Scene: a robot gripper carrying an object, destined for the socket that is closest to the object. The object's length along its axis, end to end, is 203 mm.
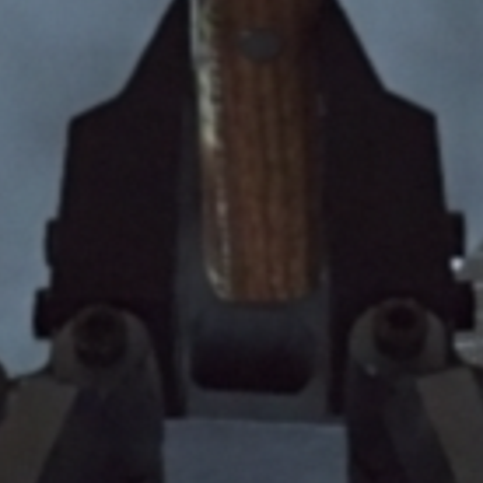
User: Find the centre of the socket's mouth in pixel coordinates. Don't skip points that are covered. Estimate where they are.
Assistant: (250, 351)

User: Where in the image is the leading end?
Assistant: (265, 274)

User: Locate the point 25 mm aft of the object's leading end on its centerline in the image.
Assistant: (264, 184)

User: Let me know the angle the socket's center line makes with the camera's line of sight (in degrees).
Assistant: 34

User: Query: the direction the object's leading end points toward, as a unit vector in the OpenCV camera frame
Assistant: [-0.02, 0.68, 0.73]

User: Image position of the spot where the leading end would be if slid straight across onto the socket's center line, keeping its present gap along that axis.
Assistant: (266, 257)

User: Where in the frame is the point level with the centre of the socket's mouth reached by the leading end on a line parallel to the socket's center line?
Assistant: (248, 367)

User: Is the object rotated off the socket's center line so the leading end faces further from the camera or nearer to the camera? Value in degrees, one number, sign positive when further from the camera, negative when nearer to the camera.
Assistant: 5

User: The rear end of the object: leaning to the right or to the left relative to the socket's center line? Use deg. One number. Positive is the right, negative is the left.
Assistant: -6

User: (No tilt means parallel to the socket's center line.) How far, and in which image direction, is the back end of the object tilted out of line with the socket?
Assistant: 6° to the left

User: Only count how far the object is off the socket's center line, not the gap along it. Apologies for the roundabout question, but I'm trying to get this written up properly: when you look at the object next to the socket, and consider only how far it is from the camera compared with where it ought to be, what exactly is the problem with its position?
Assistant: It's too close to the camera

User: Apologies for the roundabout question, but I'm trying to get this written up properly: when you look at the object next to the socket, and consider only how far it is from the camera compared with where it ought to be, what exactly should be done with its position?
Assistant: Move it farther from the camera
